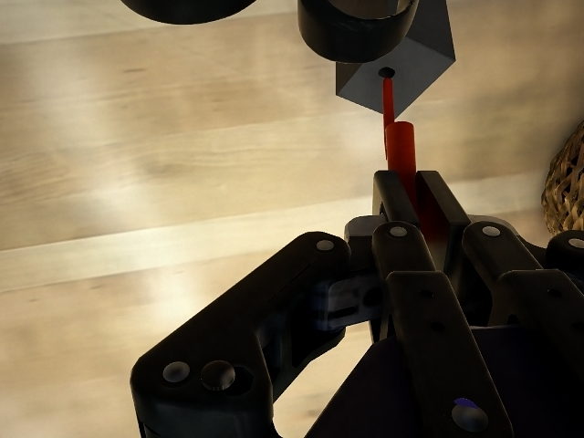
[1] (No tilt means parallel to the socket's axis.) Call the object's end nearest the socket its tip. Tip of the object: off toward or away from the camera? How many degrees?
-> Toward, 11.2°
